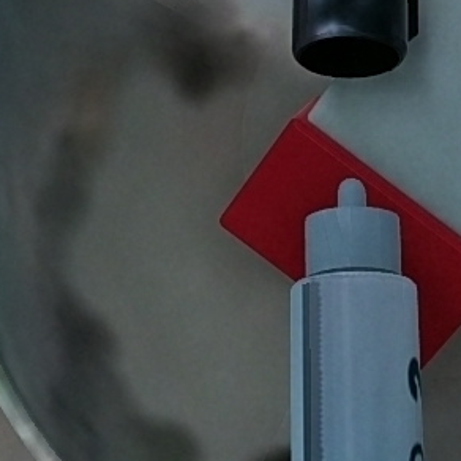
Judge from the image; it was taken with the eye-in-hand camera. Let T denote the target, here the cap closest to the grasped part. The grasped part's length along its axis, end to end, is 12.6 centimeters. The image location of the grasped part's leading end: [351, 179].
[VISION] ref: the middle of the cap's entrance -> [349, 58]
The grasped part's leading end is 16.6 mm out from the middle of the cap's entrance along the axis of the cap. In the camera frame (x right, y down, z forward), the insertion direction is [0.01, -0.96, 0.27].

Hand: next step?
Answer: Move the grasped part 1.8 mm to the far side. Then push it straight in.
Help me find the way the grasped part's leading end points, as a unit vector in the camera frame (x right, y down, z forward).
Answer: [-0.02, -0.96, 0.29]
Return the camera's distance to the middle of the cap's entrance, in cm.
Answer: 13.8 cm
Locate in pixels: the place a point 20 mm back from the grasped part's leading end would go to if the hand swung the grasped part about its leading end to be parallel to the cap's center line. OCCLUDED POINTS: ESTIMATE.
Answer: [350, 342]
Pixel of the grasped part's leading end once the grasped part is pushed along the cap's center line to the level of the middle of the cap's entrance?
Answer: [351, 53]
